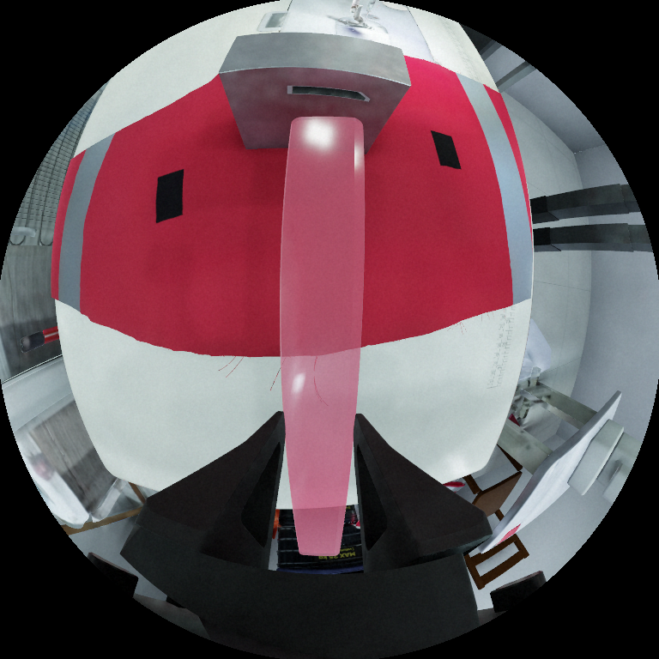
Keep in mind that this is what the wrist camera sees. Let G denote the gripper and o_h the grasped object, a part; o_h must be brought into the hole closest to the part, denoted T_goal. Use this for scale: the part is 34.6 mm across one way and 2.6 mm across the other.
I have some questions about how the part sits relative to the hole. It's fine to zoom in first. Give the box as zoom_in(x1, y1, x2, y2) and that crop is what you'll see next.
zoom_in(140, 30, 500, 390)
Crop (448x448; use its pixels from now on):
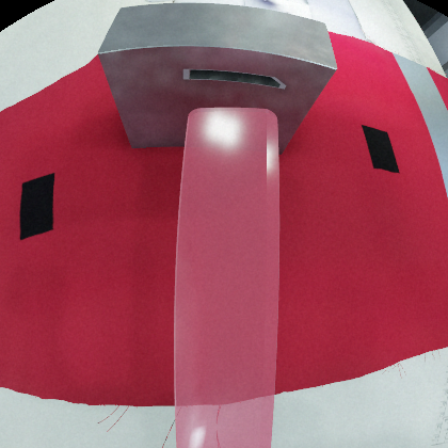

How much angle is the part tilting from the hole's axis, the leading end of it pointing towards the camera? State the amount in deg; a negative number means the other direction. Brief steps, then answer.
If it were straight, the part would be seen about 49° from end-on
It's seen about 47° from end-on
Its back end leans 49 - 47 = 2° nearer to the camera, so its leading end points further from the camera
=> -2

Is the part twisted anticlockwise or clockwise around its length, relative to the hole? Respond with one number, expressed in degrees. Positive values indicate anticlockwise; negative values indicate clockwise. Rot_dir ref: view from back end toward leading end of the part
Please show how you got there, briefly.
Across its leading end, its midline runs from x=193, y=110 to x=273, y=111
Matched to the hole, that would run from x=192, y=107 to x=272, y=114
So it's rolled about 8° anticlockwise
=> 8

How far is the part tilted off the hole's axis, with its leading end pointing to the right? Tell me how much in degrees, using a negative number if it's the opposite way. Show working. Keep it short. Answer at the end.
Leading end at x=233, y=109
50 mm back along its center line: x=229, y=214
If it were straight, that would be at x=229, y=215
The difference has a component of 0.0 px to the right
At about 2.92 px/mm, that's 0.0 / 2.92 = 0.0 mm
Its back end leans asin(0.0 / 50) = 0° that way
=> 0

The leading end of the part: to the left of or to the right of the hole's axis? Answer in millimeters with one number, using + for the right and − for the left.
-0.4

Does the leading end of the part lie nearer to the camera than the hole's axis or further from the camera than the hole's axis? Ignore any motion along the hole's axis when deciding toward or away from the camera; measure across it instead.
further

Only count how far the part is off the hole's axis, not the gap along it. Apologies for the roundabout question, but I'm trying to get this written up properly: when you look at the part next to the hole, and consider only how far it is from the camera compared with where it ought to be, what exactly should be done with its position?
Move it closer to the camera
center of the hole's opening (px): x=235, y=76
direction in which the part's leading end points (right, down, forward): [0.03, -0.98, -0.18]
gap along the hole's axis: 18.3 mm
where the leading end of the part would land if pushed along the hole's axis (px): x=234, y=81
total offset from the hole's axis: 3.3 mm
